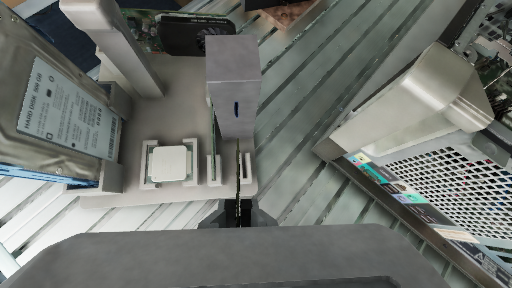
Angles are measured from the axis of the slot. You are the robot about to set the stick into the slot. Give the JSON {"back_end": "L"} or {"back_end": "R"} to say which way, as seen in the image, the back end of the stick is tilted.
{"back_end": "L"}
